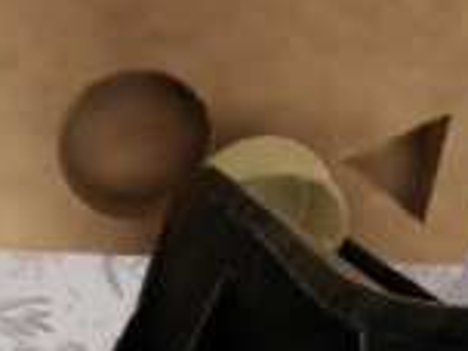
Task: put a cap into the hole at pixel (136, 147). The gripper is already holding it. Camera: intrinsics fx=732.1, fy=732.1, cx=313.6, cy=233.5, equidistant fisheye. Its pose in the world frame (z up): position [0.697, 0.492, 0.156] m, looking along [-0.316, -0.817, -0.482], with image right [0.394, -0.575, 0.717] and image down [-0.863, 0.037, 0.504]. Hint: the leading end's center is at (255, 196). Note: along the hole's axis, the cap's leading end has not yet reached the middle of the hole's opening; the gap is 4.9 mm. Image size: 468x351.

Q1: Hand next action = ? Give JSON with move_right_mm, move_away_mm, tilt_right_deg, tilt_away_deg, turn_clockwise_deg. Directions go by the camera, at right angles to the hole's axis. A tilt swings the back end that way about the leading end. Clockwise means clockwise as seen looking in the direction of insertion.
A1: {"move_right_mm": -19.5, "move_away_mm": -16.8, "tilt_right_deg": 0, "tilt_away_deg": -12, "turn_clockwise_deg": 0}
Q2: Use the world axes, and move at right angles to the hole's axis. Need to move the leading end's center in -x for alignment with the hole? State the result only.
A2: No
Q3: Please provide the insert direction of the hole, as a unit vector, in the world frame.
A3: [0.00, -0.56, -0.83]
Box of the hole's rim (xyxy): [56, 69, 214, 220]
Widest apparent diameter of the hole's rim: 158 px
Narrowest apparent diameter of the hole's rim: 149 px
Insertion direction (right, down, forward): [-0.27, -0.44, 0.86]
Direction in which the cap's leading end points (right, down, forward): [-0.32, -0.60, 0.73]
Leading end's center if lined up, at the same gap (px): (137, 156)
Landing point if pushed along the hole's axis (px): (251, 186)
